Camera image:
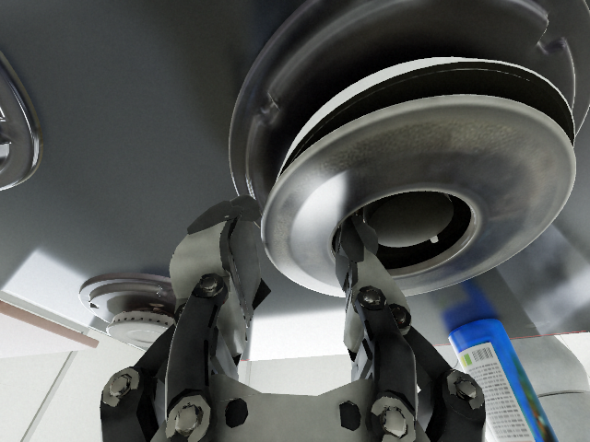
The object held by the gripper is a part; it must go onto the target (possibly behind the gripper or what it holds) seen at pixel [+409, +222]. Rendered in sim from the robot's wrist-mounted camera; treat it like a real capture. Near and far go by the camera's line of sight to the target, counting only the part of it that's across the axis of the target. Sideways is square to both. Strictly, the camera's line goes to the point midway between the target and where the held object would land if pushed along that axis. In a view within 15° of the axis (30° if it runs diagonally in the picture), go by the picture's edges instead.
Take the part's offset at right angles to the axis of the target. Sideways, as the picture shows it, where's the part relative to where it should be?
Too far left
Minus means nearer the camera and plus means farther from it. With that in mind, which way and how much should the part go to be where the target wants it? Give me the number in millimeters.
-4 mm
